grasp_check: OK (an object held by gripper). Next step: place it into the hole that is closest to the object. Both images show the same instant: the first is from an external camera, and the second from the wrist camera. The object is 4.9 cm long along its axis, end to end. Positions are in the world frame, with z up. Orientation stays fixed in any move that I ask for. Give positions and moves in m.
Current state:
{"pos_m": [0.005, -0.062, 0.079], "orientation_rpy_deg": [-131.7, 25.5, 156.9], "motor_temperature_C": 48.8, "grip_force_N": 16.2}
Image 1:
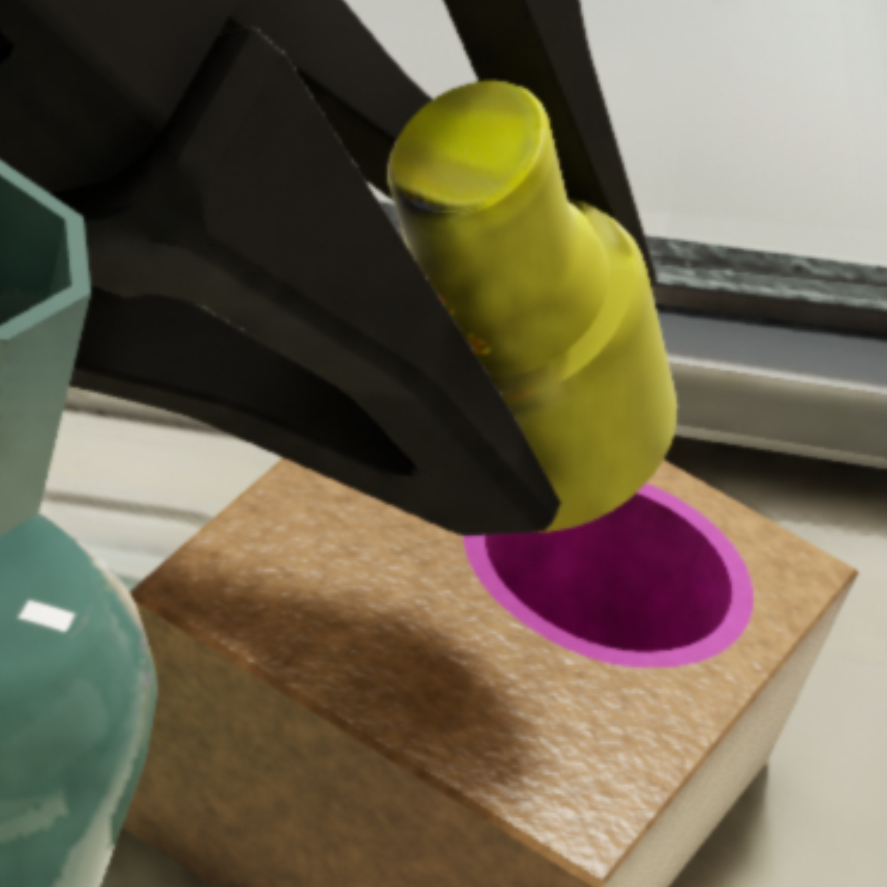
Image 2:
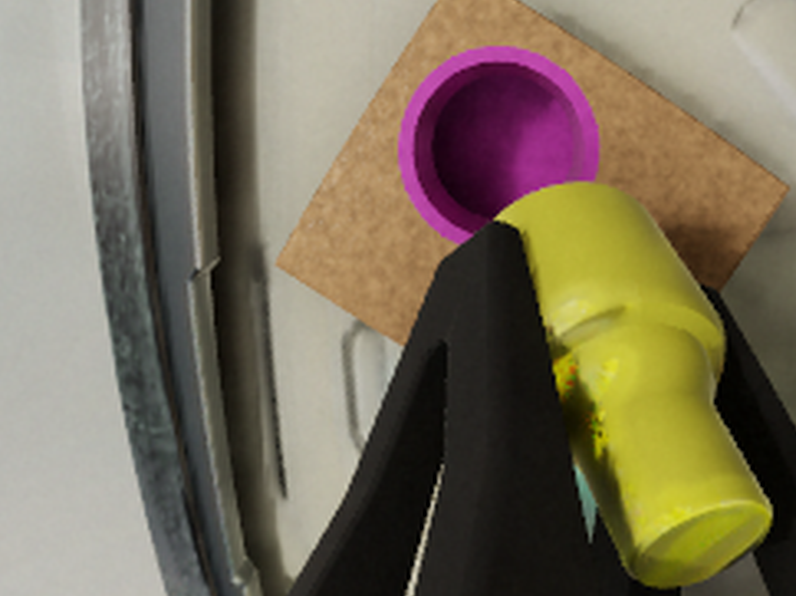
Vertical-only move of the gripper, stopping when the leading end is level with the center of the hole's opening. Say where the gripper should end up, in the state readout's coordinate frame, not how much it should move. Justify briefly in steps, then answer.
Now at [0.005, -0.062, 0.079]
Move by [0.000, 0.000, -0.026]
x: 0.005 + 0.000 = 0.005
y: -0.062 + 0.000 = -0.062
z: 0.079 - 0.026 = 0.053
=> [0.005, -0.062, 0.053]
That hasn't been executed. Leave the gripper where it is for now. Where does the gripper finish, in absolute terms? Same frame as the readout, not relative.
[0.005, -0.062, 0.079]
